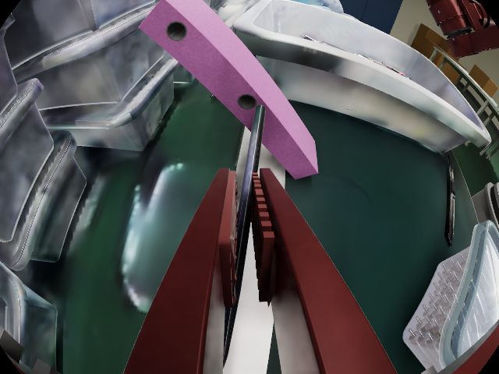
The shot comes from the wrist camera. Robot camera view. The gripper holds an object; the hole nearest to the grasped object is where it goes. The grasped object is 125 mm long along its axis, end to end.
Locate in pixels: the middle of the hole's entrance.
(247, 102)

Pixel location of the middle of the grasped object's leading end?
(260, 107)

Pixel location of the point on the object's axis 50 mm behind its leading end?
(247, 197)

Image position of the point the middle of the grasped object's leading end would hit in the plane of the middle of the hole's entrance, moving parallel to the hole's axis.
(261, 103)

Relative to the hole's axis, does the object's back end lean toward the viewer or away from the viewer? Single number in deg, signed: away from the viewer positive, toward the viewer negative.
9

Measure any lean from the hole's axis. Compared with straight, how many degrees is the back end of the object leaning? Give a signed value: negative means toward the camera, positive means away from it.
+9°

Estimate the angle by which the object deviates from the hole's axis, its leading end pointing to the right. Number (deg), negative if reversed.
0

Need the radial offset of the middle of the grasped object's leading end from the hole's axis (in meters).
0.0077 m
